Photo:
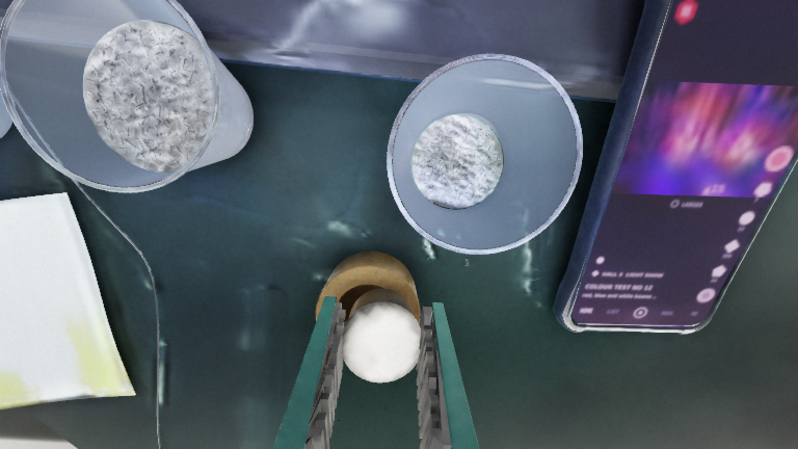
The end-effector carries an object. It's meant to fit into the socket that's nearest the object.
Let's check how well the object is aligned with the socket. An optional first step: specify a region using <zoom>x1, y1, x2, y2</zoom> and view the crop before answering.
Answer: <zoom>290, 220, 460, 390</zoom>
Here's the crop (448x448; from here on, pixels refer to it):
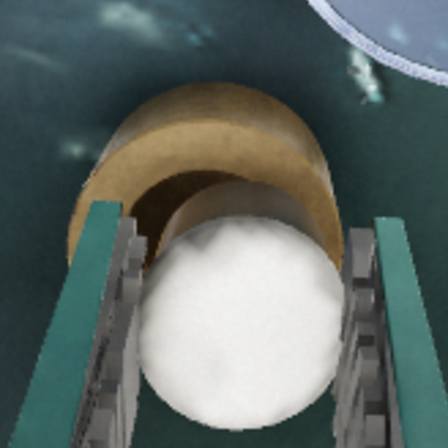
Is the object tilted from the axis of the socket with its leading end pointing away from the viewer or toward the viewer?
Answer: away
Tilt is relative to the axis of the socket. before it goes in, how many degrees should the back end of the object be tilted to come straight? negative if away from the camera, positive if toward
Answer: -4°
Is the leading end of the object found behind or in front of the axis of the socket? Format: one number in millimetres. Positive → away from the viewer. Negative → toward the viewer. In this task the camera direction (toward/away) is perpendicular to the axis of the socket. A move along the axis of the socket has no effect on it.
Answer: -0.8
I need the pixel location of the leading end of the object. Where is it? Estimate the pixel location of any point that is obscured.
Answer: (242,261)
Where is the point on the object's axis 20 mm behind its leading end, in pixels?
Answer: (241,321)
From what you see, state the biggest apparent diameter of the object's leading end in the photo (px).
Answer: 170 px
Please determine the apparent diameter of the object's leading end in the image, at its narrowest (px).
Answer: 163 px
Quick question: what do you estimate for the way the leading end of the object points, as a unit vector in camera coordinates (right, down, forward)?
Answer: [-0.05, -0.09, 0.99]
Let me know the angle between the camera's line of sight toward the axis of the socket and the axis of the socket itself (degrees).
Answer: 27°
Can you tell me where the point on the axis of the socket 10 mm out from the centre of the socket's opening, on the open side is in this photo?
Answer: (201,284)
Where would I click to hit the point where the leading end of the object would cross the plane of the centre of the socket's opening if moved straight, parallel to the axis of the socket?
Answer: (242,252)
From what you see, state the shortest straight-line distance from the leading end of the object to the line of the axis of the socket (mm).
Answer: 6.2 mm
